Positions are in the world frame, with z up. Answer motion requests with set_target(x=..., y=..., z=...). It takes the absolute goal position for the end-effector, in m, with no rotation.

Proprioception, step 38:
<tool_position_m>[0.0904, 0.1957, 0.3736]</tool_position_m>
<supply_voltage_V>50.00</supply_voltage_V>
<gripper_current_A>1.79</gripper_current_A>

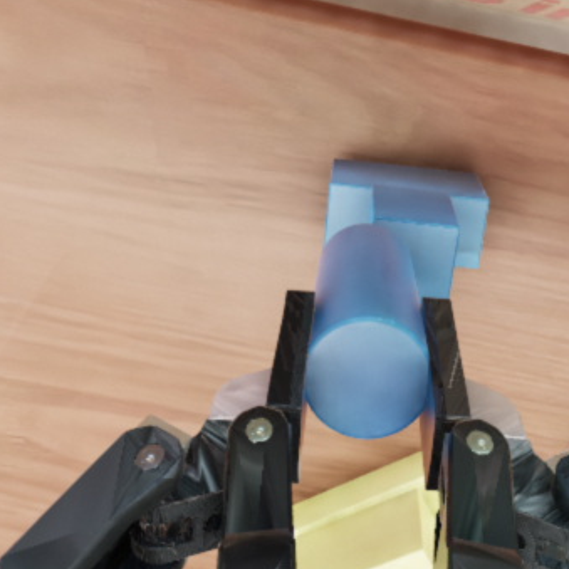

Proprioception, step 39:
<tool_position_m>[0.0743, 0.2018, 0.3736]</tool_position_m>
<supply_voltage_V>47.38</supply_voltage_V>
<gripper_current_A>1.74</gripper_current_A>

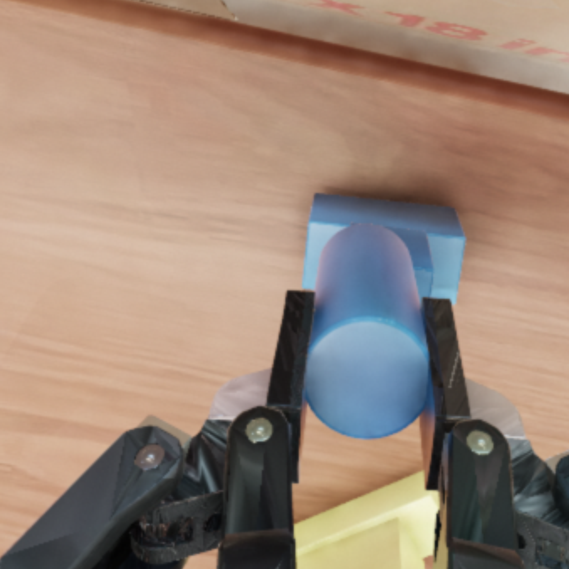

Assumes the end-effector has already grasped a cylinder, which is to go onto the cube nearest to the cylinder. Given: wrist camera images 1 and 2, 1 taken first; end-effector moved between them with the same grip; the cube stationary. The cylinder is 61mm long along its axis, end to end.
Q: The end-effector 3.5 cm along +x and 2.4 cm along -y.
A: set_target(x=0.1093, y=0.1778, z=0.3736)

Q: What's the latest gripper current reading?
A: 1.74 A
